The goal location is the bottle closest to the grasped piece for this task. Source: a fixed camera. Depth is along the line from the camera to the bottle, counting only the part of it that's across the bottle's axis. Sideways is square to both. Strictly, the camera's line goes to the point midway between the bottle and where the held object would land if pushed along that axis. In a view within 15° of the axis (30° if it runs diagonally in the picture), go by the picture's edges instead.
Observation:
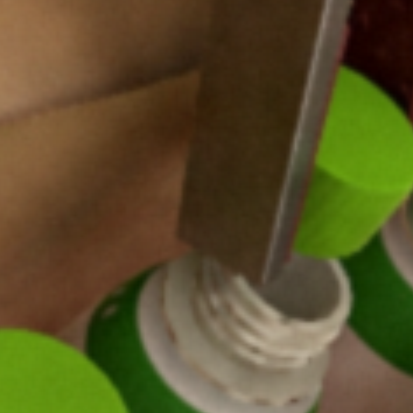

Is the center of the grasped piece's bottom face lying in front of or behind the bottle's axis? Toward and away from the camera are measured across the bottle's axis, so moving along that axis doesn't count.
Behind
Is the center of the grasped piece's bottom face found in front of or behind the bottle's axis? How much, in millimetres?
6.3 mm behind
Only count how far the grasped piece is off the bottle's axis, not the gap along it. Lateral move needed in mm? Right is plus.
9.1 mm
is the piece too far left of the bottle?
yes
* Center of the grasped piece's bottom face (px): (292, 185)
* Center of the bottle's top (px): (289, 272)
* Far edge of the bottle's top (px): (316, 237)
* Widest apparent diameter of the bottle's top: 143 px
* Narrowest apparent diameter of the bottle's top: 91 px
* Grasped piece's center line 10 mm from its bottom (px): (323, 145)
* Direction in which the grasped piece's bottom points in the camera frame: [-0.39, 0.58, 0.72]
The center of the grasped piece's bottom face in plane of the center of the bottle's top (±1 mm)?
No
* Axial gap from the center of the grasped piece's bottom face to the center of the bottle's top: 9.9 mm
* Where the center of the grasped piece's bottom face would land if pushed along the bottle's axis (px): (263, 222)
